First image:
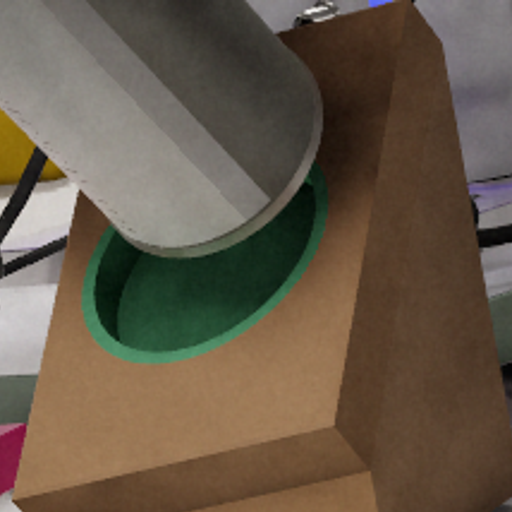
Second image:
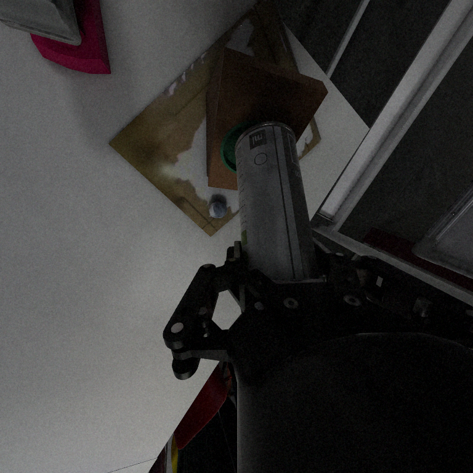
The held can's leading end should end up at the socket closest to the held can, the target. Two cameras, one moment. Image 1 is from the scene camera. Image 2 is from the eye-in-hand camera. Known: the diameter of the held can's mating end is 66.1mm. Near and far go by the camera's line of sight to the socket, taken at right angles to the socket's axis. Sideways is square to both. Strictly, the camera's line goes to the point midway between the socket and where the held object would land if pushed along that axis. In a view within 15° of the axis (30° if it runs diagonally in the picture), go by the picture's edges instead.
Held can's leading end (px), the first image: [210, 147]
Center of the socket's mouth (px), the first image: [203, 249]
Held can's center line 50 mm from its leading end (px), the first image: [121, 51]
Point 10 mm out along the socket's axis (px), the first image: [185, 226]
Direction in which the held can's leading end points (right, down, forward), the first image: [0.47, 0.43, 0.77]
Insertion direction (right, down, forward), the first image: [0.50, 0.57, 0.66]
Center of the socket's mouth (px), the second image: [250, 152]
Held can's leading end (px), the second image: [264, 149]
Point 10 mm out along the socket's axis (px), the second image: [250, 158]
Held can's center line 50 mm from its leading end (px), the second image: [268, 189]
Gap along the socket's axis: 17 mm
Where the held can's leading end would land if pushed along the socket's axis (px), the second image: [262, 139]
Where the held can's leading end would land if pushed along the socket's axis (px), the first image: [241, 186]
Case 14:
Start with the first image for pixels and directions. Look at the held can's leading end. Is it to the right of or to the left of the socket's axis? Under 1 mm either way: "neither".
Right
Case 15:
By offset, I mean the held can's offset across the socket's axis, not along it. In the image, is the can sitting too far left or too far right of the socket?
Right
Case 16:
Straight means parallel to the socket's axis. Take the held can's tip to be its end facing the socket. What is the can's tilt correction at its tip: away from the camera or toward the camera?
The tip needs 10° toward the camera.
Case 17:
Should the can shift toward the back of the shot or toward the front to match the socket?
Toward the front
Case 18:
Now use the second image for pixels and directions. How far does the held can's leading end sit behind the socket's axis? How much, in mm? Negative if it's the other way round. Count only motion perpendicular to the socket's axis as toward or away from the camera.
-13
